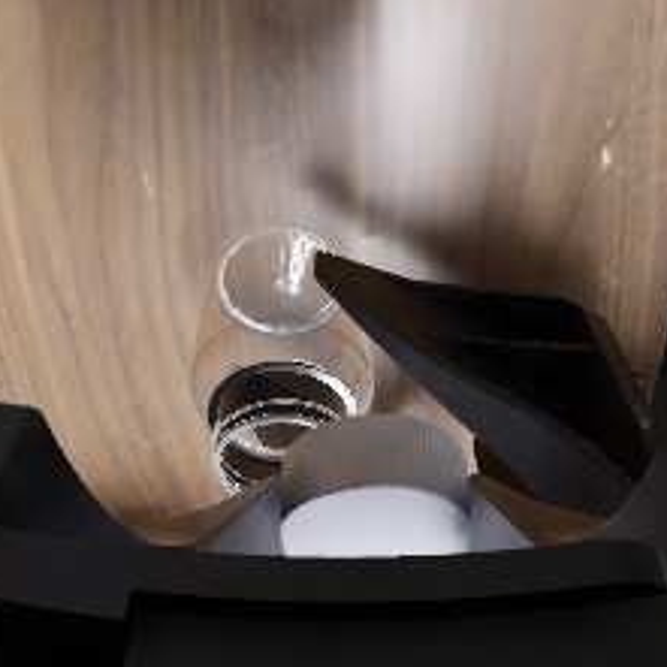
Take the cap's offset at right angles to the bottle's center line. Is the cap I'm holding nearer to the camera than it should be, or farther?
It's nearer than it should be.

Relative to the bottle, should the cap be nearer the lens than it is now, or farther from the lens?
Farther

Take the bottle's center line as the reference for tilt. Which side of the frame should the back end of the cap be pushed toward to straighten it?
Right

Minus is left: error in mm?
20.1 mm

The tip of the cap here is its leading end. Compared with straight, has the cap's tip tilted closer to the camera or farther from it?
Closer to the camera.

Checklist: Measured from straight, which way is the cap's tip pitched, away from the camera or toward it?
The tip is pitched 5° toward the camera.
